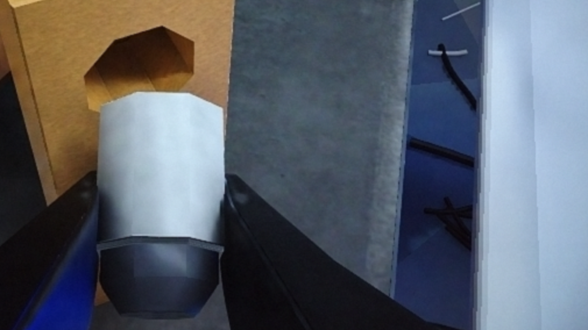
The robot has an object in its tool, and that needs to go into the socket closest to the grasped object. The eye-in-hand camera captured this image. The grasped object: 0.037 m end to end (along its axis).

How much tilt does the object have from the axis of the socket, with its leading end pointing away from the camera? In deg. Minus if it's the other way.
-12

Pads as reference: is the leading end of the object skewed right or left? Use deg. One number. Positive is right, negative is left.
0

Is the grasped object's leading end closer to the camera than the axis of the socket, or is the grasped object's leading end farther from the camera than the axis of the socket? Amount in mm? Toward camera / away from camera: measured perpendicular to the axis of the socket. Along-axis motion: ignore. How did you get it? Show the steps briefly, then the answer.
Leading end at (161, 114), socket at (141, 75)
Gap along the axis ≈ 11.1 mm
Pushed straight in, it lands at (139, 75)
Its miss has a component of 0.9 px closer to the camera
Scale that way ≈ 3.29 px/mm
Offset = 0.9 / 3.29 = 0.3 mm
So: 0.3 mm closer

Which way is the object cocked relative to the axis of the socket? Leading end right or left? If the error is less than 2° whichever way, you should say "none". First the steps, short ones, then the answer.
Leading end at (161, 114)
30 mm back along its center line: (159, 274)
If it were straight, that would be at (232, 241)
The difference has a component of 82.9 px left
At about 5.95 px/mm, that's 82.9 / 5.95 = 13.9 mm
Its rear end leans asin(13.9 / 30) = 28° that way, so its leading end points right
So: right

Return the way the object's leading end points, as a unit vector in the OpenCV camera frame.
[0.01, -0.92, 0.38]
